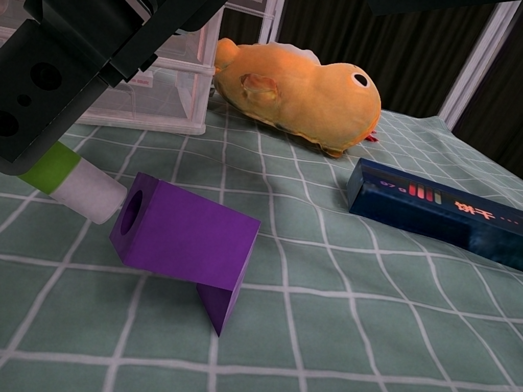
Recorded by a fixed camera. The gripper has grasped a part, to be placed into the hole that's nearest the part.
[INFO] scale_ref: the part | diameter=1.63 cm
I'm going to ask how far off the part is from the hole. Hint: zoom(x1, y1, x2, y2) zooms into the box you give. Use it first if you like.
zoom(0, 80, 210, 290)
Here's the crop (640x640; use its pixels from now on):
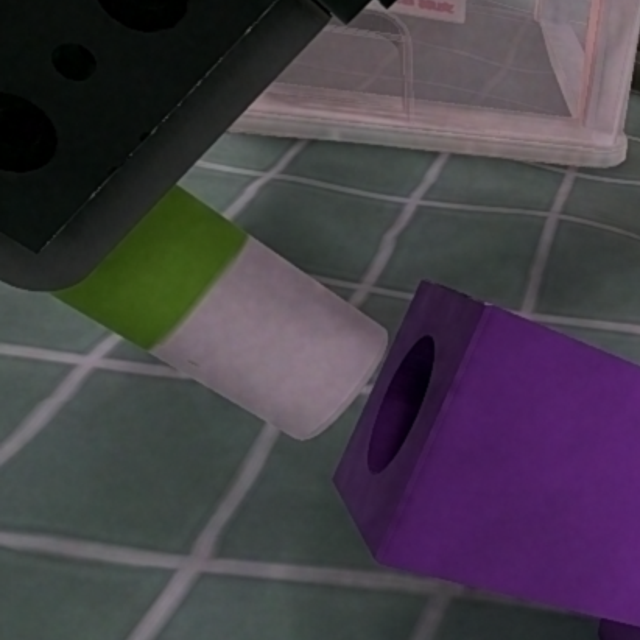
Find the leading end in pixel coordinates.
[346, 385]
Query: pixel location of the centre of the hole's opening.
[400, 403]
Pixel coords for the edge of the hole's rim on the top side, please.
[428, 334]
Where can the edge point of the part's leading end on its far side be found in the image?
[330, 379]
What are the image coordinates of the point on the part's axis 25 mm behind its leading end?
[143, 255]
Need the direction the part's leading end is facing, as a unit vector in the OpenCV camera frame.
[0.63, 0.57, 0.53]
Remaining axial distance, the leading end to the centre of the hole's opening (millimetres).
7 mm
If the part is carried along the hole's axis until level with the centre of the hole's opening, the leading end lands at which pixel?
[400, 403]
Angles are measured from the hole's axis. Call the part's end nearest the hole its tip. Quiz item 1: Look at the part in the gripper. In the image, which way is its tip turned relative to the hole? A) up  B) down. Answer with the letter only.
B
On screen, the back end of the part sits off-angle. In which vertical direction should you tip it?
Down
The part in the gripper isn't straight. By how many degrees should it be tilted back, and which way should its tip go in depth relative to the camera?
3°, tip toward the camera
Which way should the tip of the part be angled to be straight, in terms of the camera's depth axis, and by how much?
Toward the camera, 3°
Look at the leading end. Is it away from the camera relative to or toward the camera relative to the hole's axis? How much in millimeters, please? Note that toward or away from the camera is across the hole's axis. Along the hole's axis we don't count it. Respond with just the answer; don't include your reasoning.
0 mm
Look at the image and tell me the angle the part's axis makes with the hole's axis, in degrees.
14°
